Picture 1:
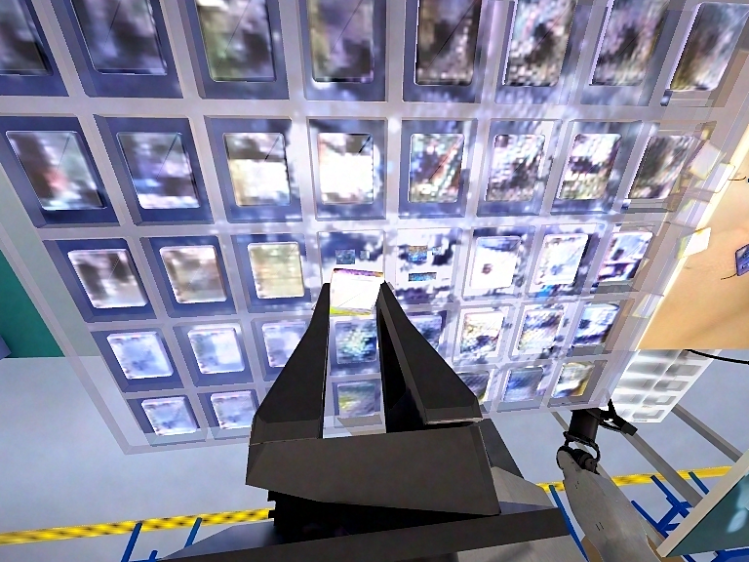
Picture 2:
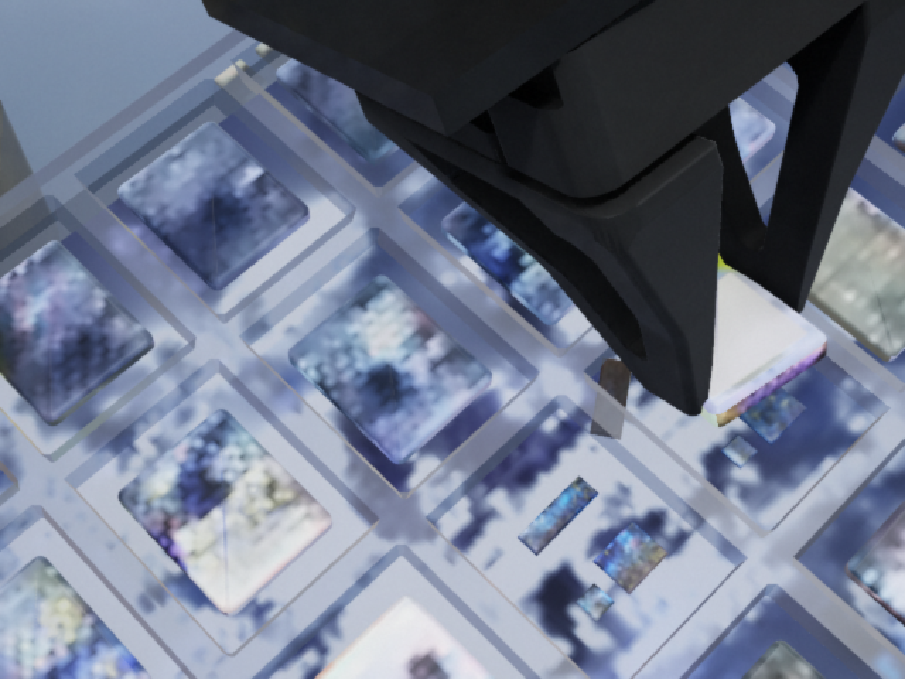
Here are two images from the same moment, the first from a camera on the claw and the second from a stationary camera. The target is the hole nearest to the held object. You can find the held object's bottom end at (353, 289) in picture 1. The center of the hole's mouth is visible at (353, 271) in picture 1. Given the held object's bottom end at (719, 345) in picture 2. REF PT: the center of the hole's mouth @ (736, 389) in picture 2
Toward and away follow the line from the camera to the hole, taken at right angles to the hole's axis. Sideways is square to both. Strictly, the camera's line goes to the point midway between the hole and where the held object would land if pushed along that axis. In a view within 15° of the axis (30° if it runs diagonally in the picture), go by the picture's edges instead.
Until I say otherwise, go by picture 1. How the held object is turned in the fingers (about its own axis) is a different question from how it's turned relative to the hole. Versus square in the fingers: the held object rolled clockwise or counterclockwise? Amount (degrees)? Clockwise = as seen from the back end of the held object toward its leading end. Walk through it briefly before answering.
Across its leading end, its midline runs from (328, 287) to (376, 291)
Square in the fingers, that would run from (328, 289) to (377, 289)
So it's rolled about 7° clockwise
Answer: Clockwise, 7°
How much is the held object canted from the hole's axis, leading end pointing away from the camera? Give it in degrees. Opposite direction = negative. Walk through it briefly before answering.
If it were straight, the held object would be seen about 27° from end-on
It's seen about 49° from end-on
Its back end leans 49 - 27 = 22° away from the camera, so its leading end points toward the camera
Answer: -22
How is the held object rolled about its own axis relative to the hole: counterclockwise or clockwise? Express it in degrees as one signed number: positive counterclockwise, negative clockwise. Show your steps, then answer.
Across its leading end, its midline runs from (328, 287) to (376, 291)
Matched to the hole, that would run from (328, 291) to (377, 288)
So it's rolled about 11° clockwise
Answer: -11
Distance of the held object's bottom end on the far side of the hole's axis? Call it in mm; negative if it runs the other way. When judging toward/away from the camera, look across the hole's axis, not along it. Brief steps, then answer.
Picture 1: leading end at (353, 289), hole at (353, 271)
Picture 2: leading end at (719, 345), hole at (736, 389)
Let g be the gap along the axis, d the offset away from picture 1's camera, and s the offset to the right in picture 1
s ≈ -0.9 mm
In picture 1 it looks 9.7 mm out along the axis: 0.4 g + 0.91 d + 0.01 s = 9.7
In picture 2 it looks -6.3 mm across the axis (right is positive): -0.97 d - 0.25 s = -6.3
Solving: g = 9.0 mm, d = 6.7 mm
Answer: 6.7
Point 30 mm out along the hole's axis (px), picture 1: (355, 297)
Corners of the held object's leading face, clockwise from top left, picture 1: (333, 266), (384, 271), (369, 309), (325, 306)
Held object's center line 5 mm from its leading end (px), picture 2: (716, 327)
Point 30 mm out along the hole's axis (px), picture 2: (770, 316)
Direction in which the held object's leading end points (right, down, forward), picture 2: [0.25, 0.65, 0.71]
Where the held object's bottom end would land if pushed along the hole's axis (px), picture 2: (710, 364)
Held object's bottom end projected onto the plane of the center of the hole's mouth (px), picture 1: (352, 282)
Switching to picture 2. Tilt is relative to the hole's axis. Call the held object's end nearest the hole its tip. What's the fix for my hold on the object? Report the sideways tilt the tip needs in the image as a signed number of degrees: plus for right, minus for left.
-21°
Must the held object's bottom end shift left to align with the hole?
No
